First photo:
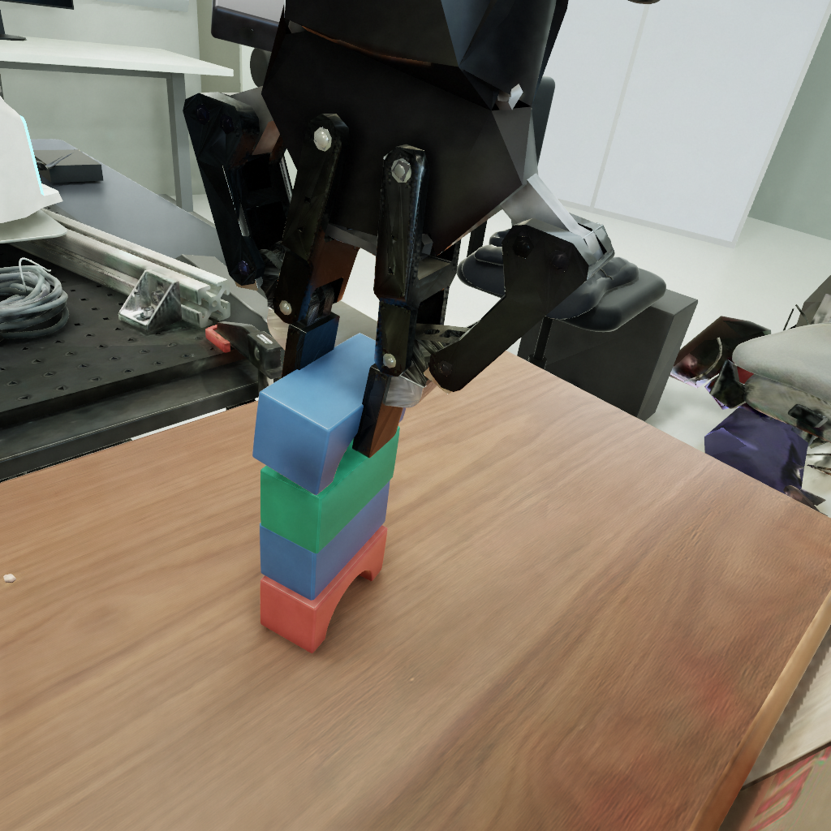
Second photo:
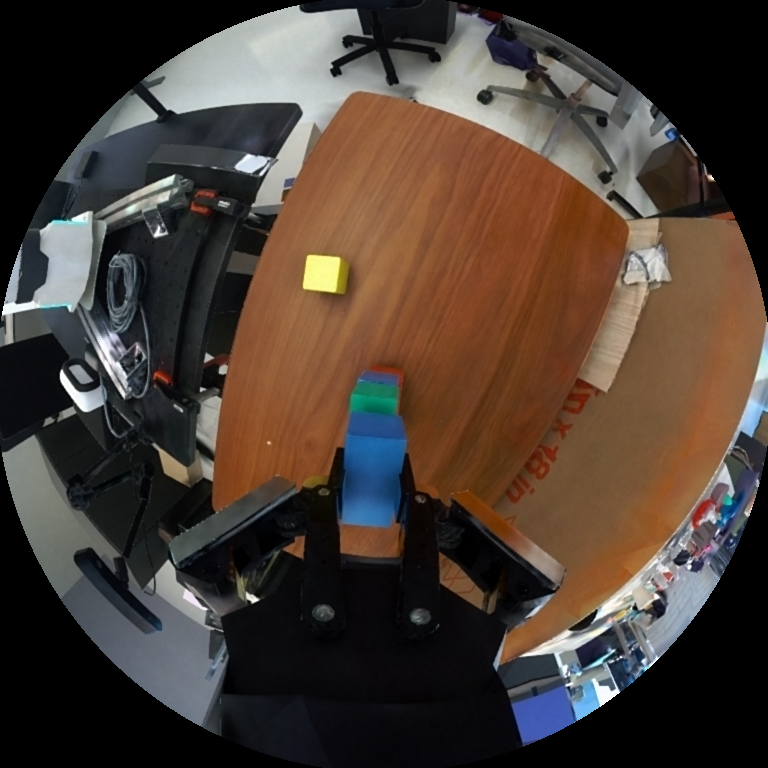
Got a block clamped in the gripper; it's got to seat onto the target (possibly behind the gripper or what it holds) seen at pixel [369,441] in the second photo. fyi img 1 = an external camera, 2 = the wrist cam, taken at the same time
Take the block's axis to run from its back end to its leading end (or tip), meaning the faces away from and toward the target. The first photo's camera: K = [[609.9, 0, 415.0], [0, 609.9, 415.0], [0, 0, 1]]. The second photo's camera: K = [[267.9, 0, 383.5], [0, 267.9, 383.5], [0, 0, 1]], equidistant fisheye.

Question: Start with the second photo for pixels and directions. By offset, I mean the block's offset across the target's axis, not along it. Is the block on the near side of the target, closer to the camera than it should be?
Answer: No
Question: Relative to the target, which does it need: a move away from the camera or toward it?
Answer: toward
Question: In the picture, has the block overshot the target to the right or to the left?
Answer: It has overshot to the right.
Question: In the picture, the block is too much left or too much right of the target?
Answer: Too much right
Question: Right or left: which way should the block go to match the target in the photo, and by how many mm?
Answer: Left, 3.7 mm
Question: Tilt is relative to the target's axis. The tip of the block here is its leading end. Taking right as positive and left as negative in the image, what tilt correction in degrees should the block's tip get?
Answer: 7°
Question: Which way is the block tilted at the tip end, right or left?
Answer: Left
